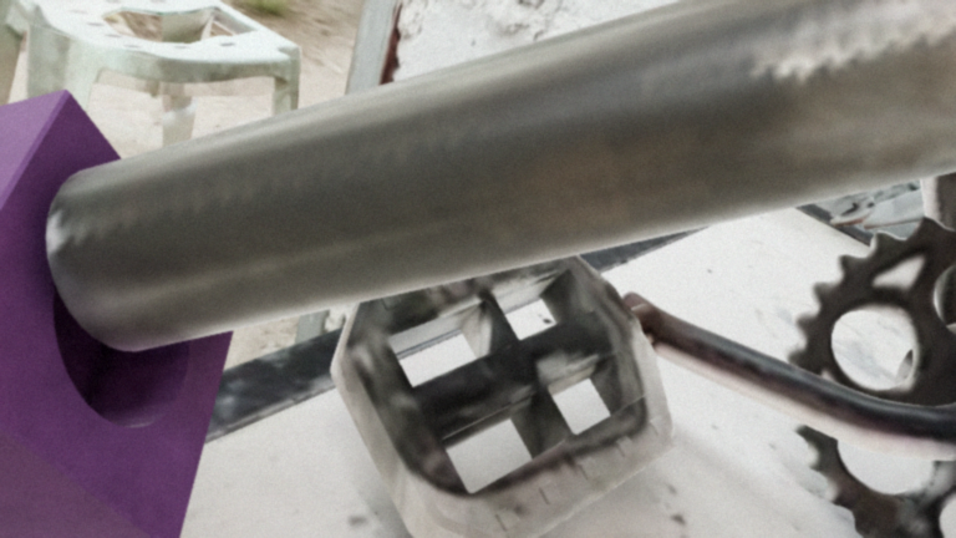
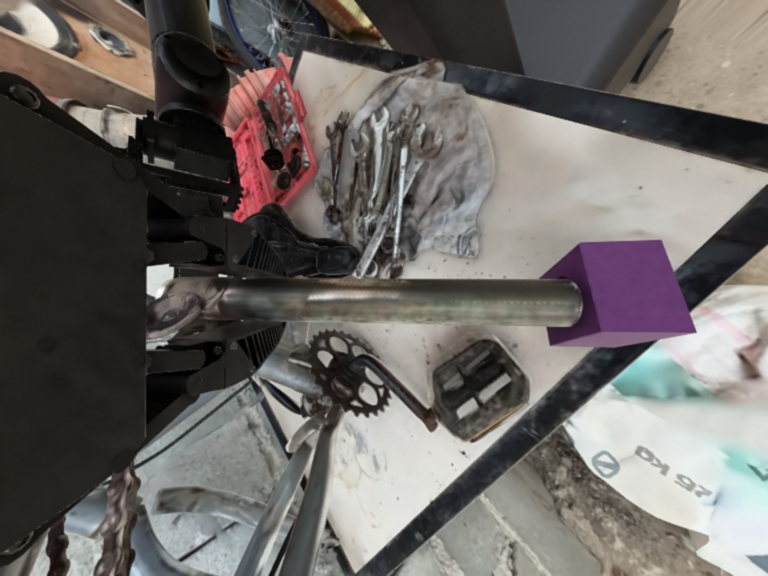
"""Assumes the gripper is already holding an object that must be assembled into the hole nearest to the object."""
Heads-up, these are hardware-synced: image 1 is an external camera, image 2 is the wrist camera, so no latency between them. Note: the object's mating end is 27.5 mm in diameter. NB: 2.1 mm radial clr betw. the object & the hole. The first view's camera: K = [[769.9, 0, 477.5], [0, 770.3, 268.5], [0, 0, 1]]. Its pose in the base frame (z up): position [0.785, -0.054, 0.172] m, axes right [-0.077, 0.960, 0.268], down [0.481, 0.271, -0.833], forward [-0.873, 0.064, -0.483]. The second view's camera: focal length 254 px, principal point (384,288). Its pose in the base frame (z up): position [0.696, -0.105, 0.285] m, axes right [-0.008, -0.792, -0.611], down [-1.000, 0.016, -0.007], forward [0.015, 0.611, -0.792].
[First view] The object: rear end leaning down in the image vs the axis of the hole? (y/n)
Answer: No

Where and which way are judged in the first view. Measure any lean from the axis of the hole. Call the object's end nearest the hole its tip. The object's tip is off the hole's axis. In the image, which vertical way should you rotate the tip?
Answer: Up

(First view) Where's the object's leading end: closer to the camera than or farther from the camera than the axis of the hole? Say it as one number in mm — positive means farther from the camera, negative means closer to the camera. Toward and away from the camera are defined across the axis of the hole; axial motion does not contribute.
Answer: -4.1

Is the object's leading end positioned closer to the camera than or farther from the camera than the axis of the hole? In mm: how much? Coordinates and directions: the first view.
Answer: Closer, 4.1 mm

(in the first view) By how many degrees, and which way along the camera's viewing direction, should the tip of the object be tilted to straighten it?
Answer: 2° toward the camera

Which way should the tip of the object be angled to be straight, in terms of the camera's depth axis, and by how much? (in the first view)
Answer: Toward the camera, 2°

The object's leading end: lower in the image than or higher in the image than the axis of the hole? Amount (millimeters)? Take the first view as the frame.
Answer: Higher, 9.8 mm

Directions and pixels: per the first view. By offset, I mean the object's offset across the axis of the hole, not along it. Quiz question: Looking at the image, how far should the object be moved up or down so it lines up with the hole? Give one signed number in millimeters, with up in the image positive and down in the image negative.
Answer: -9.8 mm
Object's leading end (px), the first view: (117,260)
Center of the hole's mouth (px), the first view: (129,323)
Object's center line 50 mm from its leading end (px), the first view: (434,181)
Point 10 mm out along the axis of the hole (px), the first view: (187,312)
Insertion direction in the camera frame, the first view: [-0.97, 0.18, 0.18]
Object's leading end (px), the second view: (566,302)
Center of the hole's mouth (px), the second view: (562,301)
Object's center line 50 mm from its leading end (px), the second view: (477,302)
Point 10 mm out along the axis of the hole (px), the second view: (545,301)
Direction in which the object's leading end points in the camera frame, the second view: [1.00, 0.01, -0.09]
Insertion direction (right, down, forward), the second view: [0.99, -0.01, -0.14]
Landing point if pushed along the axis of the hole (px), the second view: (572,302)
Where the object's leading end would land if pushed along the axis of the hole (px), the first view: (98,264)
